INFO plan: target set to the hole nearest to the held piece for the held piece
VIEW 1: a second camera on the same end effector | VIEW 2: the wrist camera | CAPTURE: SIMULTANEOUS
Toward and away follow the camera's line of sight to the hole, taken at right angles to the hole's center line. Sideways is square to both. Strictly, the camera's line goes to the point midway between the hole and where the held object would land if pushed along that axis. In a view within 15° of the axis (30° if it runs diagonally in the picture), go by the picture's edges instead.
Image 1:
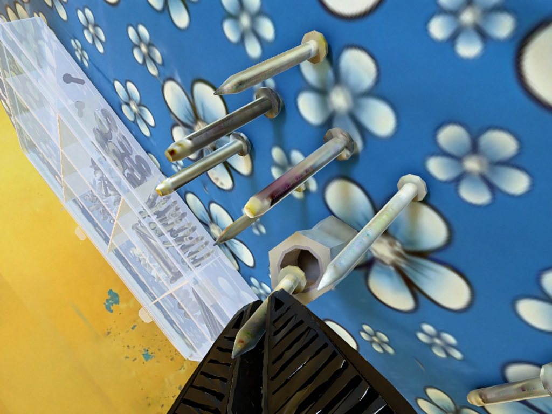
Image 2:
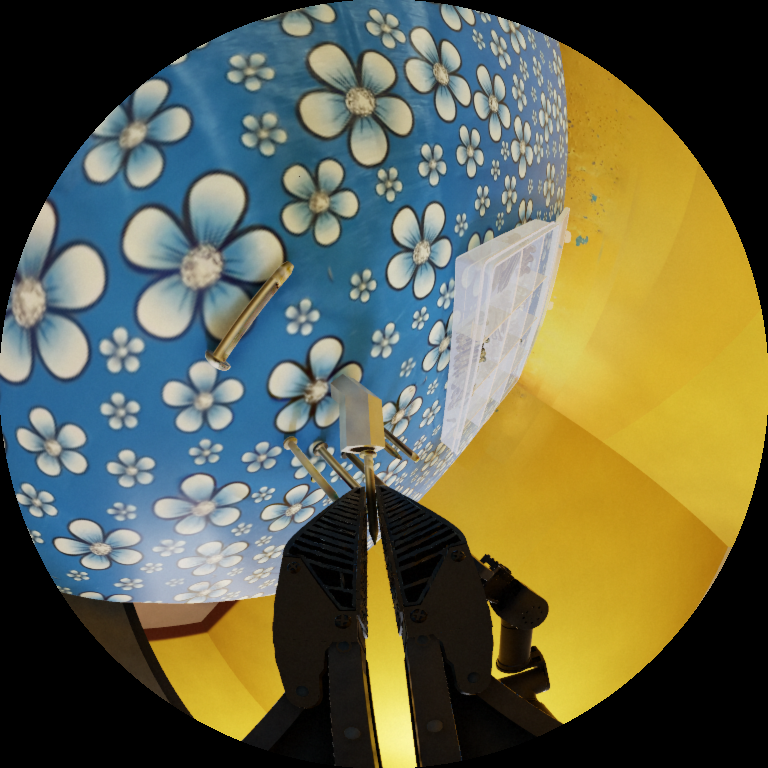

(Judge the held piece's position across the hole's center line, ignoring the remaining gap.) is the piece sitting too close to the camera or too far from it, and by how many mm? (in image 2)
too close to the camera, 1.7 mm
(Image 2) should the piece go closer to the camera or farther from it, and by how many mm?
farther from the camera, 1.7 mm
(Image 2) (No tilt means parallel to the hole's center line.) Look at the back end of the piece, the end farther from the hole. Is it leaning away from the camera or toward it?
Toward it
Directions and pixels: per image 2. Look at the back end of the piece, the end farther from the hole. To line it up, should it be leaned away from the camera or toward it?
Away
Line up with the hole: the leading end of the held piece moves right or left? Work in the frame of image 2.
left
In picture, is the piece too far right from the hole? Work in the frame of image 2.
Yes
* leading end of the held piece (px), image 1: (293, 277)
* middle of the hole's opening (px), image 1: (299, 268)
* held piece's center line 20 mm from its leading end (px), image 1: (275, 301)
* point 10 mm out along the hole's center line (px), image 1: (289, 273)
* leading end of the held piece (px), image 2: (367, 451)
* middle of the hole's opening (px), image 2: (362, 449)
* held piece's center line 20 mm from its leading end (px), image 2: (370, 488)
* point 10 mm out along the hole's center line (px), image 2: (363, 468)
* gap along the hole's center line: 1.3 mm
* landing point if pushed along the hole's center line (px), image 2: (367, 448)
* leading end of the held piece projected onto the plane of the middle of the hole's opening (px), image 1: (294, 277)
